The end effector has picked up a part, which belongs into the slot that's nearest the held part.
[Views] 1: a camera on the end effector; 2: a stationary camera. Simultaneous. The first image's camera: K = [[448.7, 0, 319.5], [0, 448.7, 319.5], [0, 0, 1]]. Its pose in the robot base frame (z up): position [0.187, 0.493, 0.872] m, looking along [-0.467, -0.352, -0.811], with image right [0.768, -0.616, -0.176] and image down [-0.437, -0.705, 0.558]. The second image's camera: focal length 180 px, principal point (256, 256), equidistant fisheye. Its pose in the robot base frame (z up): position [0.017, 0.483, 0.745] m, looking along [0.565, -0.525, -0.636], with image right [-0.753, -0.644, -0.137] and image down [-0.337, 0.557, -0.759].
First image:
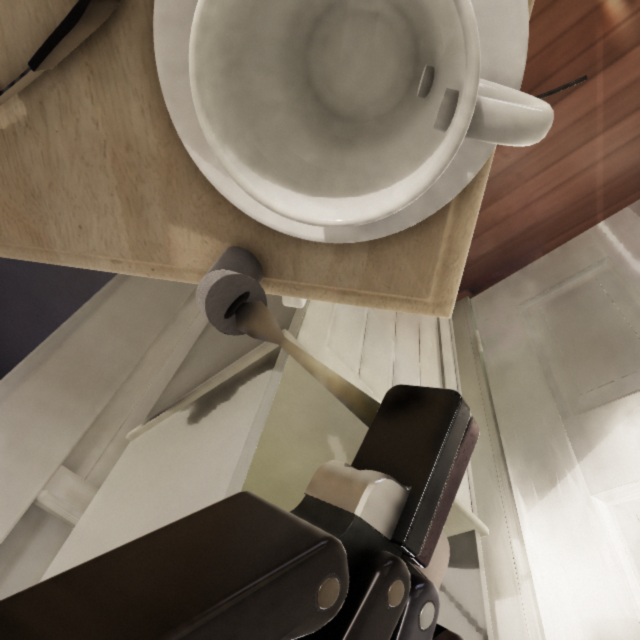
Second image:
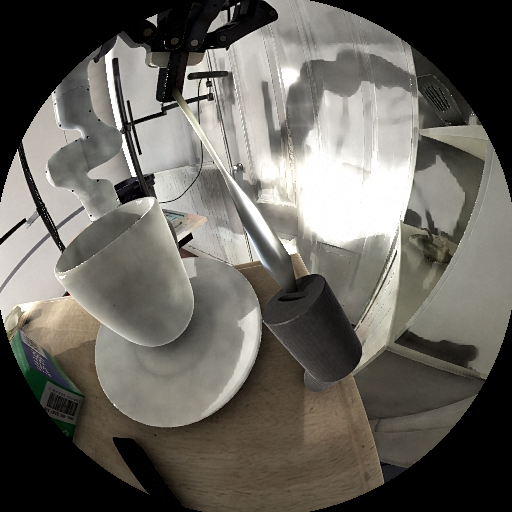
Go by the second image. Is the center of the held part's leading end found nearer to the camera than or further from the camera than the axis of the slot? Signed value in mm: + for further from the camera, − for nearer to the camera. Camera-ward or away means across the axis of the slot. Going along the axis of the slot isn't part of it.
+1
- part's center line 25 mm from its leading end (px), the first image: (254, 319)
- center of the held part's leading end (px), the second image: (292, 292)
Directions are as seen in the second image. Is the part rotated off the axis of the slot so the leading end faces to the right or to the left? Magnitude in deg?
7° left
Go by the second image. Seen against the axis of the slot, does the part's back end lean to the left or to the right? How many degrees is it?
7° right
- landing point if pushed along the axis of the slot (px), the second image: (293, 294)
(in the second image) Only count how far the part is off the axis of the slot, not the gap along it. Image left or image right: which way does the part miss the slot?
Image right
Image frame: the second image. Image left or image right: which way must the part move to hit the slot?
Image left
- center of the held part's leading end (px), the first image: (239, 307)
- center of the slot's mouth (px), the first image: (237, 305)
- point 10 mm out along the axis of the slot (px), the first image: (240, 307)
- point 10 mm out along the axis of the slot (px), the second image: (279, 280)
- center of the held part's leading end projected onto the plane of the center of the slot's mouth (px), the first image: (239, 307)
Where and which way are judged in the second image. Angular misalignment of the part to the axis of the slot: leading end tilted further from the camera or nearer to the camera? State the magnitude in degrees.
4° nearer
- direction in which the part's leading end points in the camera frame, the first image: [-0.44, -0.25, 0.86]
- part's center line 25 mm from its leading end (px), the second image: (265, 243)
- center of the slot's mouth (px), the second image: (292, 297)
